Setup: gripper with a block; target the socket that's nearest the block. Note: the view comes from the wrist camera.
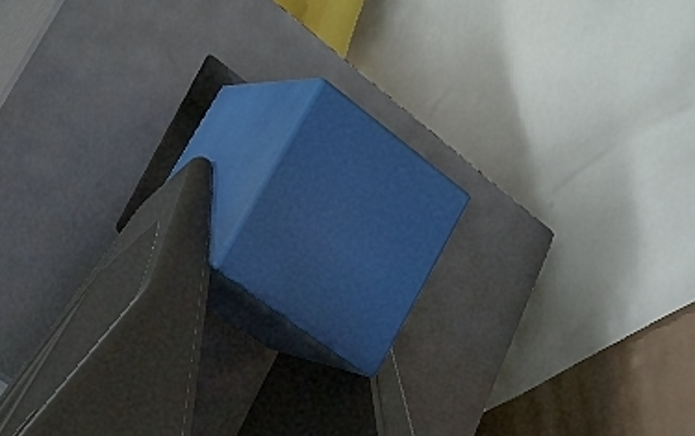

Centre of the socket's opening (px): [240, 196]
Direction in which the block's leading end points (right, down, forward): [-0.44, -0.02, 0.90]
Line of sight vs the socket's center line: 33 deg
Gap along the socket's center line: 2.2 mm
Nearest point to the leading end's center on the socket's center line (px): [249, 195]
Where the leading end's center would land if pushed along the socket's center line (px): [238, 219]
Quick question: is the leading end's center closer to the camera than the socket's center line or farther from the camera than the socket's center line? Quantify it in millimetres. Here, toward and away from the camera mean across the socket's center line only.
0.9 mm closer
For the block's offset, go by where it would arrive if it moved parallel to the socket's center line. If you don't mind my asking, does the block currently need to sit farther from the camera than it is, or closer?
farther
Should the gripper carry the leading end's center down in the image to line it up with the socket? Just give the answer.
No
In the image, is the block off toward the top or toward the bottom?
Bottom
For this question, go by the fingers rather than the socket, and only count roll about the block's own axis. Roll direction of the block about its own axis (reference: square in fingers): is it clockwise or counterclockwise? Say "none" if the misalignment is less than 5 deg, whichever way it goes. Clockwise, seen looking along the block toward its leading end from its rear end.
none
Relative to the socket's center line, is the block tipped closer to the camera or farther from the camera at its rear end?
Closer
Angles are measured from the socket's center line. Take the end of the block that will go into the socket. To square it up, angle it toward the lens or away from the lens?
Toward the lens
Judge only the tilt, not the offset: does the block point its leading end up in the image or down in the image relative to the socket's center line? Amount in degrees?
6 deg up
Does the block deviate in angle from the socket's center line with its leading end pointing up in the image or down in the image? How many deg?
6 deg up
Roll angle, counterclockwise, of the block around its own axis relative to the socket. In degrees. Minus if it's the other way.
0
